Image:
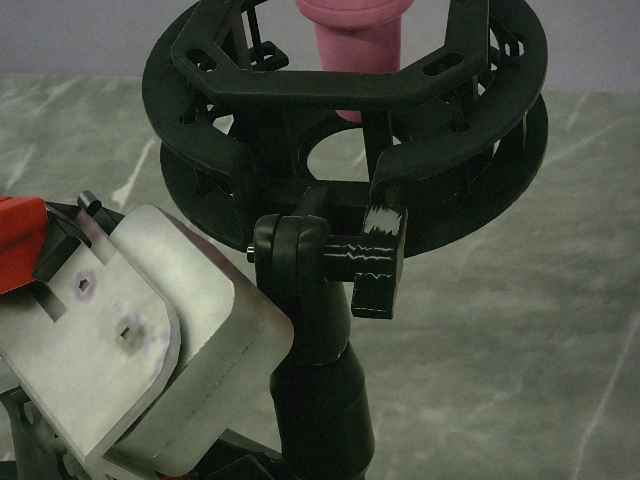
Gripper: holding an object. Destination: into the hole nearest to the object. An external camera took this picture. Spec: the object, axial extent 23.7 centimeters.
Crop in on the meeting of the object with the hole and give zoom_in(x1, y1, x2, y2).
zoom_in(230, 0, 490, 260)
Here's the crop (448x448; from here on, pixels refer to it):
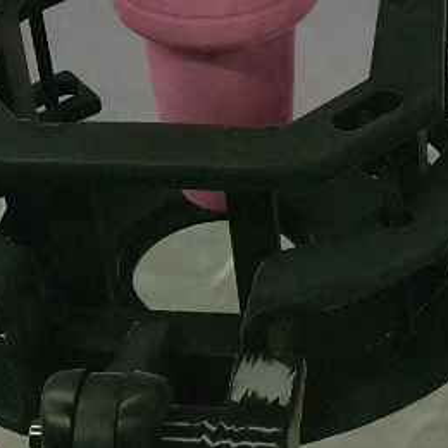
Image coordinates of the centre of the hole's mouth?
(213, 252)
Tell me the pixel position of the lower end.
(231, 184)
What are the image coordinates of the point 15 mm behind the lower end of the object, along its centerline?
(225, 106)
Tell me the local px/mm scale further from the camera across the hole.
3.9
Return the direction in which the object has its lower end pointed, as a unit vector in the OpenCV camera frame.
[0.08, 0.74, 0.66]
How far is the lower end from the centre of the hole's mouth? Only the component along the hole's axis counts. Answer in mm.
8.6 mm
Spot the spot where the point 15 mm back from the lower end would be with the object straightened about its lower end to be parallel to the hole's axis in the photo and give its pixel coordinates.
(223, 107)
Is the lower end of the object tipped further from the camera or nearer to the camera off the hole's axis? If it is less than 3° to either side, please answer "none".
none
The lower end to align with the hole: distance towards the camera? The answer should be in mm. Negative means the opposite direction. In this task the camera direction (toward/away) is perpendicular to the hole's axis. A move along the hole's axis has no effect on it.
6.0
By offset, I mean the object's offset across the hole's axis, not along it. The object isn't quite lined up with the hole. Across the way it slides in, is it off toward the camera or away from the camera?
away
